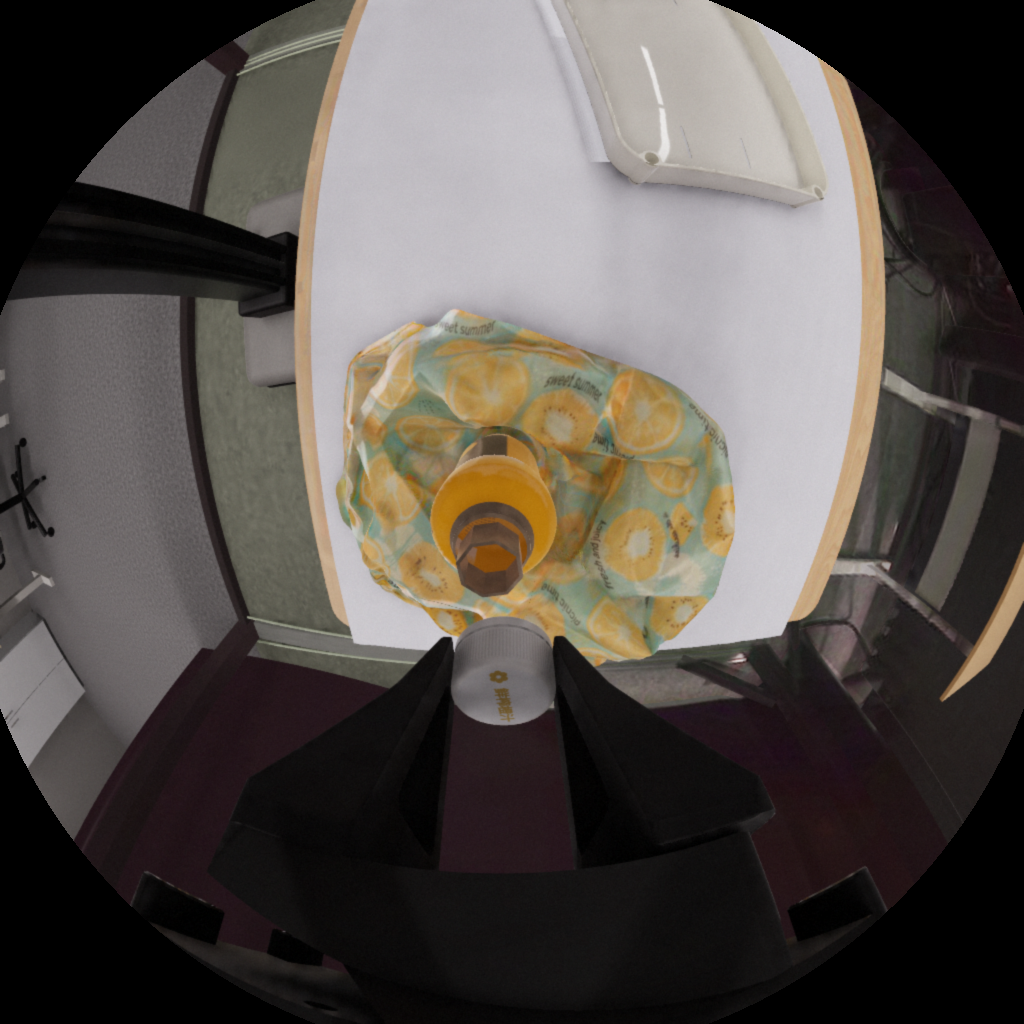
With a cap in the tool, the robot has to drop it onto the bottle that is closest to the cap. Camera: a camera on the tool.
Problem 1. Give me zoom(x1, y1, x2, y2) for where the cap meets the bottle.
zoom(340, 490, 620, 770)
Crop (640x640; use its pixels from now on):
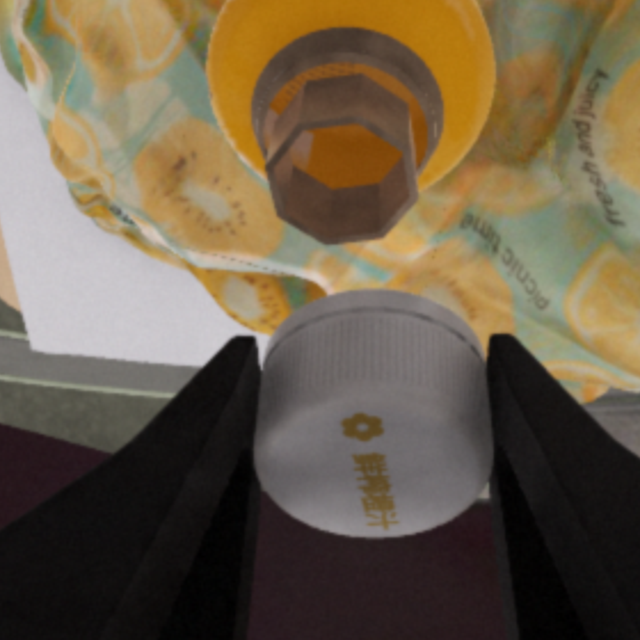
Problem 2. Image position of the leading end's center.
(374, 371)
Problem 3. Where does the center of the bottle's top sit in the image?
(342, 183)
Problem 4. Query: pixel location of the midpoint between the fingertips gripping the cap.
(373, 371)
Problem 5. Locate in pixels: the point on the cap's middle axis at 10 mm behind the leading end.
(373, 423)
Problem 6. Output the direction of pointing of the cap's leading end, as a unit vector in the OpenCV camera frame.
[-0.01, -0.40, 0.92]
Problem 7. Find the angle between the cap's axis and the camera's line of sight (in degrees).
45
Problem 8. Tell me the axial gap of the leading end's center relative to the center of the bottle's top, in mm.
32.1
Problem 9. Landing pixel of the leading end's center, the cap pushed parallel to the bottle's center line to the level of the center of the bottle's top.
(375, 240)
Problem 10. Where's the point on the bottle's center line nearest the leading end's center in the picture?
(332, 309)
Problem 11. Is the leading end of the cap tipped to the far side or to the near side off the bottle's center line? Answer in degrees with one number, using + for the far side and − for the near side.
-1
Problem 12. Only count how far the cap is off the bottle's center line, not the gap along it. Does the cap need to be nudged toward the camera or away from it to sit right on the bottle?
Toward it
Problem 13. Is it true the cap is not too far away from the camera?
No
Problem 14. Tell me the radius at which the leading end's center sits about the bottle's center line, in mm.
12.8
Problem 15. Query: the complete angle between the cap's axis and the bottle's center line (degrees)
1
